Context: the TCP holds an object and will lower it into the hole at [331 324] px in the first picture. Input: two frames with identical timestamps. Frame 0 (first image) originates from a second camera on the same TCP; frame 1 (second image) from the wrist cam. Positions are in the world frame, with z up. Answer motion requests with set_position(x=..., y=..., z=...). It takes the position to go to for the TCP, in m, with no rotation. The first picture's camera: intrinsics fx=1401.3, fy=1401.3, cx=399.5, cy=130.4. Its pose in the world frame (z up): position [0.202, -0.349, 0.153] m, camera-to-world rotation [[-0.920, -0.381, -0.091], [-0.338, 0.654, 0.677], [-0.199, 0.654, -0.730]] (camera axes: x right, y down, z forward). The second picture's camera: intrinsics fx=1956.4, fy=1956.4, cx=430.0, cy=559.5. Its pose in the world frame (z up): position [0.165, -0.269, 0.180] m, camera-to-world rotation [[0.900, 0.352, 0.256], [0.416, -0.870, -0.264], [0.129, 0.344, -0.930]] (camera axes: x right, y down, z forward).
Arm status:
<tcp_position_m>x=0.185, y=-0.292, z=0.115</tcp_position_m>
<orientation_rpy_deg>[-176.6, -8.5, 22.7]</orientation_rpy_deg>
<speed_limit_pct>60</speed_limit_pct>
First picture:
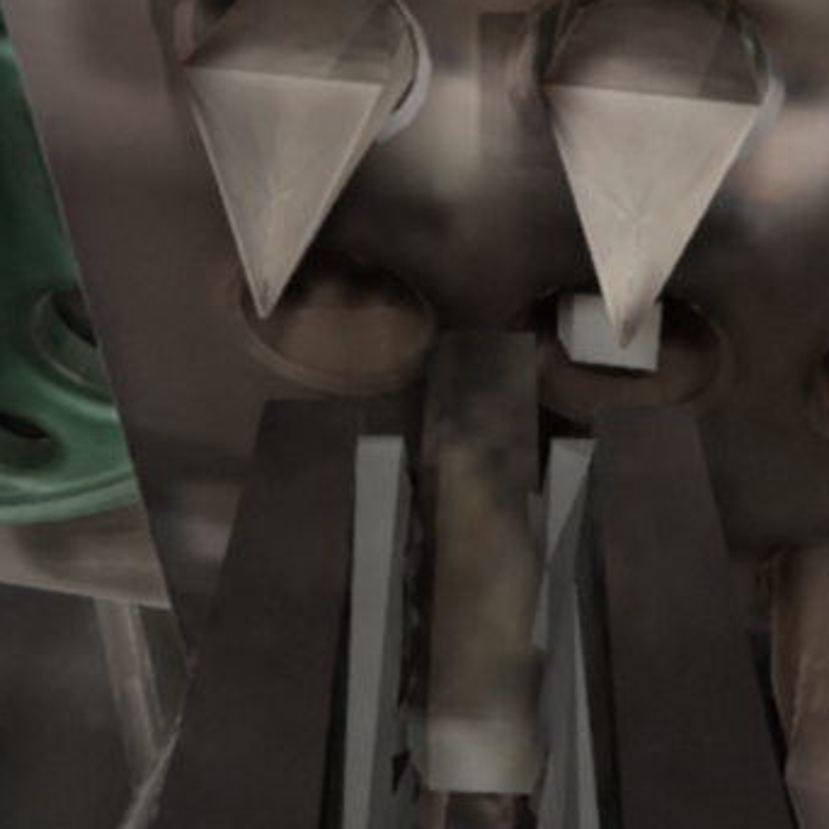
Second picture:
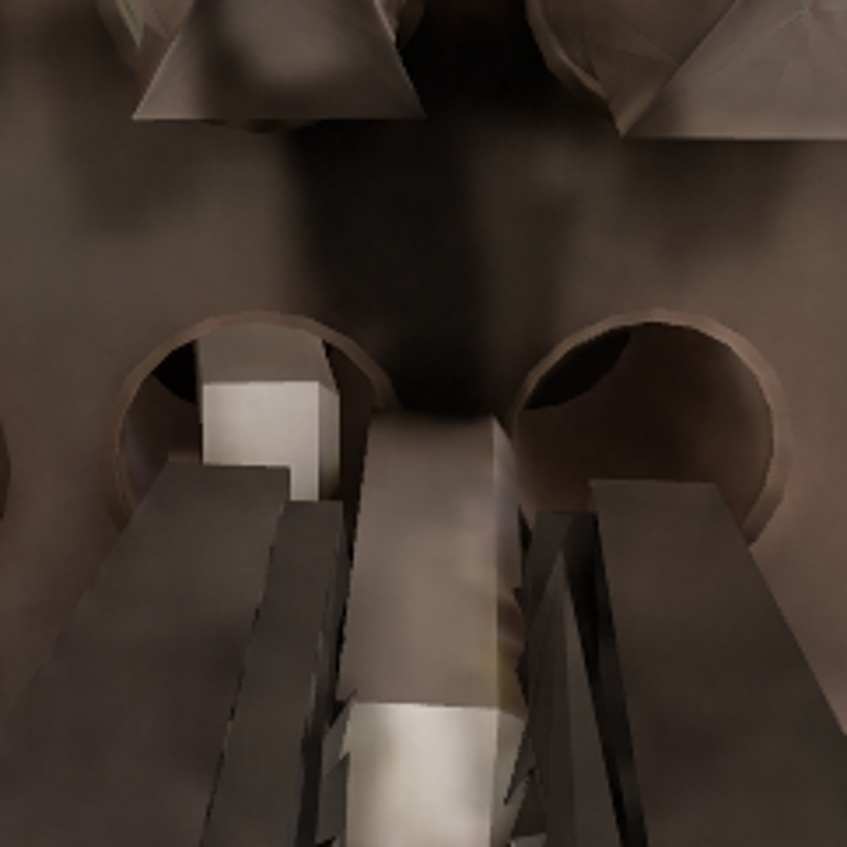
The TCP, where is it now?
x=0.185, y=-0.292, z=0.115
